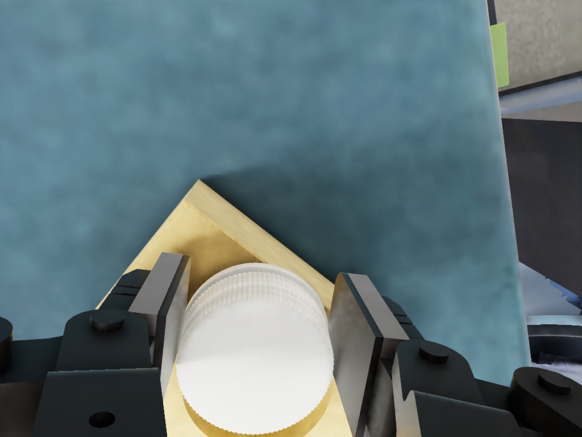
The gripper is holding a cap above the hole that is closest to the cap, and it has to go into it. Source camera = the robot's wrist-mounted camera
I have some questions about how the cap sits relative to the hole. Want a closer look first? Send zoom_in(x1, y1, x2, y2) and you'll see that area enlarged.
zoom_in(80, 77, 440, 437)
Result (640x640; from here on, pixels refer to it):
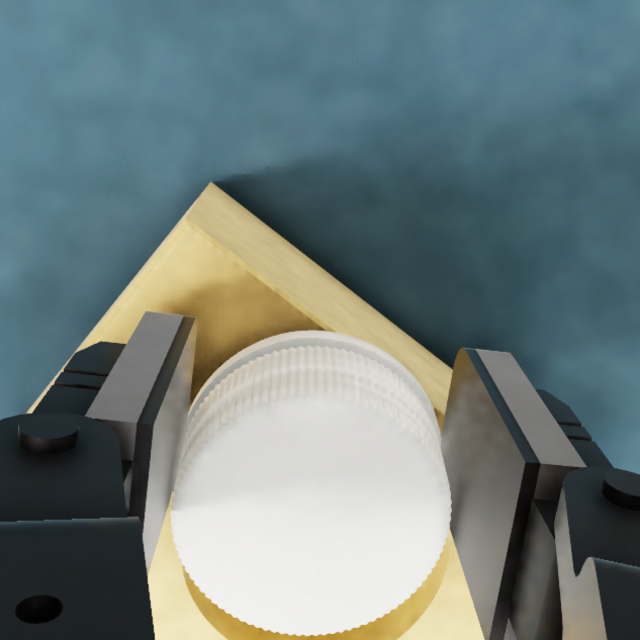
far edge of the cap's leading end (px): [315, 560]
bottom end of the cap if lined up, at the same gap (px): [317, 555]
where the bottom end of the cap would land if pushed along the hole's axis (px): [311, 445]

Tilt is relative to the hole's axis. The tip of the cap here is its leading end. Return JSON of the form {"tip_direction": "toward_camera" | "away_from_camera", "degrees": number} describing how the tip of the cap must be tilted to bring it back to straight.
{"tip_direction": "away_from_camera", "degrees": 4}
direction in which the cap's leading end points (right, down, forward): [-0.08, -0.28, 0.96]
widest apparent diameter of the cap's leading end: 258 px
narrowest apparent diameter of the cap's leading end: 229 px
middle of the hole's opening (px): [317, 550]

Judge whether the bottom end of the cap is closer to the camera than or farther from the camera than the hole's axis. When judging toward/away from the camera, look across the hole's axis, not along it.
closer

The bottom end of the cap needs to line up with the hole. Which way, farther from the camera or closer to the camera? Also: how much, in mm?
17.5 mm farther
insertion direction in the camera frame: [-0.08, -0.22, 0.97]
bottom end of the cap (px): [311, 449]

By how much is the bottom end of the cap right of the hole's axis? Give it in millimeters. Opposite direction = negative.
-0.4
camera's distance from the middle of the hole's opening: 14.4 cm
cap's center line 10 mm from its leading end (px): [312, 485]
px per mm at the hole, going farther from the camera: 5.8
